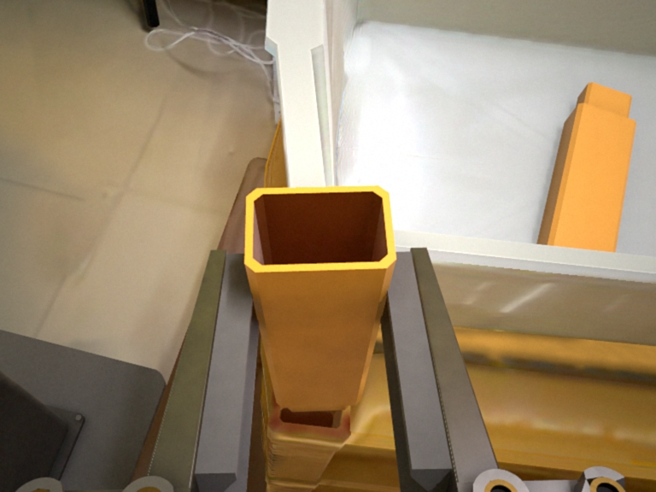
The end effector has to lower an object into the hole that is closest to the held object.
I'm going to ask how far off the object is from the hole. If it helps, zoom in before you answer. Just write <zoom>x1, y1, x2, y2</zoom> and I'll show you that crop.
<zoom>220, 290, 390, 460</zoom>
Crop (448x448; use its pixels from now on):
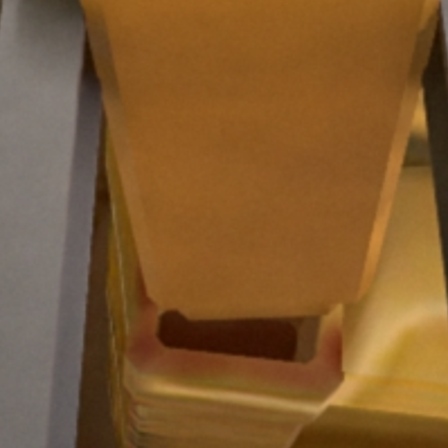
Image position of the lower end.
(257, 268)
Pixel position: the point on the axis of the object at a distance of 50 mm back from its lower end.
(258, 170)
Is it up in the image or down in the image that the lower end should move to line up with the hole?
down
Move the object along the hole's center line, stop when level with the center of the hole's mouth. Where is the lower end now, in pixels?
(254, 278)
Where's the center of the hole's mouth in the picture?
(241, 304)
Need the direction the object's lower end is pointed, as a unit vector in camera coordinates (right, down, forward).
[-0.02, 0.48, 0.88]
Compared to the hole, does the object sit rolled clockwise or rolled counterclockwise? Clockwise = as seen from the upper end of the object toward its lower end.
counterclockwise
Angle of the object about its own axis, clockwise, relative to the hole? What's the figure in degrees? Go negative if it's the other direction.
-8
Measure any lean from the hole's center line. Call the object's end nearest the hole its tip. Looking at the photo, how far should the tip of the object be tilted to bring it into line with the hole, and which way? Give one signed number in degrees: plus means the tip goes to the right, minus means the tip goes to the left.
-5°
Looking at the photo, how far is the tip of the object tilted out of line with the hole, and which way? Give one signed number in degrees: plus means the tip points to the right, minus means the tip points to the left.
5°
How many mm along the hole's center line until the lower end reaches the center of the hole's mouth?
Unclear when looking along the axis: about 1 to 29 mm. A side view would help.
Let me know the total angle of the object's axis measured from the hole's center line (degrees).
5 degrees
